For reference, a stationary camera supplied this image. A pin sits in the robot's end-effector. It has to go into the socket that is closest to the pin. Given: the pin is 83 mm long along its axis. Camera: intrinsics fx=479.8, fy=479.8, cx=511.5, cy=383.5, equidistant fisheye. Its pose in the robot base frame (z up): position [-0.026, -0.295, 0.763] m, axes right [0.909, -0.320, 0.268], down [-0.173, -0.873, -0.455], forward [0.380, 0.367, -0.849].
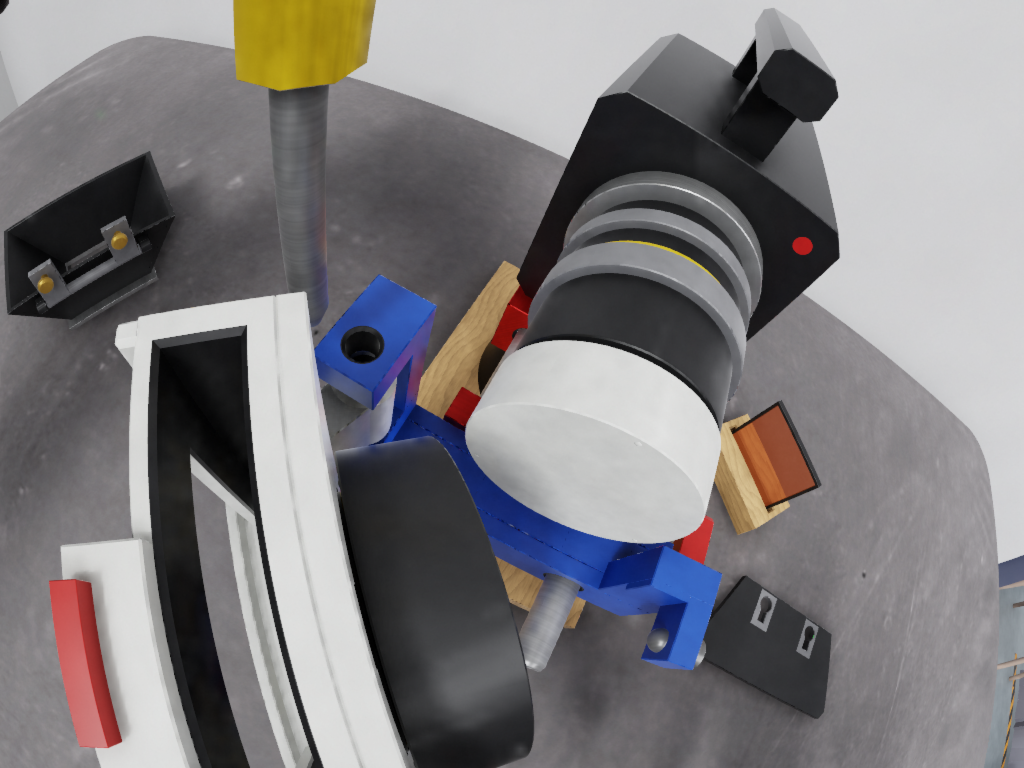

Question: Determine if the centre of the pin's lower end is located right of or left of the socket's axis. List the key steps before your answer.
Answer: Bottom at (311, 318), socket at (362, 344)
Gap along the axis ≈ 11.6 mm
Pushed straight in, it lands at (316, 350)
Its miss has a component of 46.8 px left
Scale that way ≈ 4.73 px/mm
Offset = 46.8 / 4.73 = 9.9 mm
So: Left

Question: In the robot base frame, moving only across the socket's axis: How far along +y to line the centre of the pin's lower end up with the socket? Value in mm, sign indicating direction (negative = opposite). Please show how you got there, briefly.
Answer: Move right ≈ 9.9 mm, along [1.00, -0.09, 0.00]
Move farther from the camera ≈ 0.6 mm, along [0.09, 1.00, 0.00]
y: 9.9 × -0.09 + 0.6 × 1.0 = -0.3 mm
So: -0.3

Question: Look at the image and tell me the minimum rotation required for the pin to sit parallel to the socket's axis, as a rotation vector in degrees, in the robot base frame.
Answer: [-1, -1, 0]

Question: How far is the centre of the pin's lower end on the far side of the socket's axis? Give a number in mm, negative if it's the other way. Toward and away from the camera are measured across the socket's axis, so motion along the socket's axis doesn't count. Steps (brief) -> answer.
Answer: Bottom at (311, 318), socket at (362, 344)
Gap along the axis ≈ 11.6 mm
Pushed straight in, it lands at (316, 350)
Its miss has a component of 2.3 px closer to the camera
Scale that way ≈ 4.11 px/mm
Offset = 2.3 / 4.11 = 0.6 mm
So: -0.6

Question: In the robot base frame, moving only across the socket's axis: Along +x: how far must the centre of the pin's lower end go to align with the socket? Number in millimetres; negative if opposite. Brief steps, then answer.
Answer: Move right ≈ 9.9 mm, along [1.00, -0.09, 0.00]
Move farther from the camera ≈ 0.6 mm, along [0.09, 1.00, 0.00]
x: 9.9 × 1.0 + 0.6 × 0.09 = 10.0 mm
So: 10.0

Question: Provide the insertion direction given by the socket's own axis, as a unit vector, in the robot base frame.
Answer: [0.00, 0.00, -1.00]

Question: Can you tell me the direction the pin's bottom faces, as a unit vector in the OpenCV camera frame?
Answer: [-0.28, 0.44, 0.85]

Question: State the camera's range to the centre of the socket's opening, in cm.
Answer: 10.2 cm
